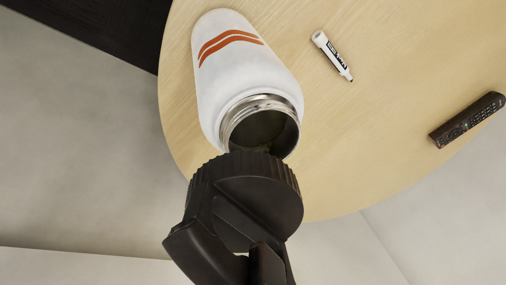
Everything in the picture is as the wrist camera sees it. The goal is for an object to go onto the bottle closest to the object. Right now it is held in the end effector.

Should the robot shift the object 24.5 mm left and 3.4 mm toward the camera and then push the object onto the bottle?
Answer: Not yet. That move goes the wrong way. Tilt the object's back end 7.6 degrees right and 6.0 degrees away from the camera, pivoting on its leading end. Move the object 24.5 mm right and 3.4 mm toward the camera. Then slide it straight on.
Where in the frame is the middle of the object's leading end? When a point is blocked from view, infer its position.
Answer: (243, 193)
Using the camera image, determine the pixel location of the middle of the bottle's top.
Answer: (264, 142)
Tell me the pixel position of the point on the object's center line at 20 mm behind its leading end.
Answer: (245, 219)
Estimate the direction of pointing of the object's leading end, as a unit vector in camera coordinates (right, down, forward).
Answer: [-0.07, -0.57, 0.82]
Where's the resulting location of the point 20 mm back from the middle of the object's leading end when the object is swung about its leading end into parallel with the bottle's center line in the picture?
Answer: (250, 220)
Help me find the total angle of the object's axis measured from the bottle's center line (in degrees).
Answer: 9.7
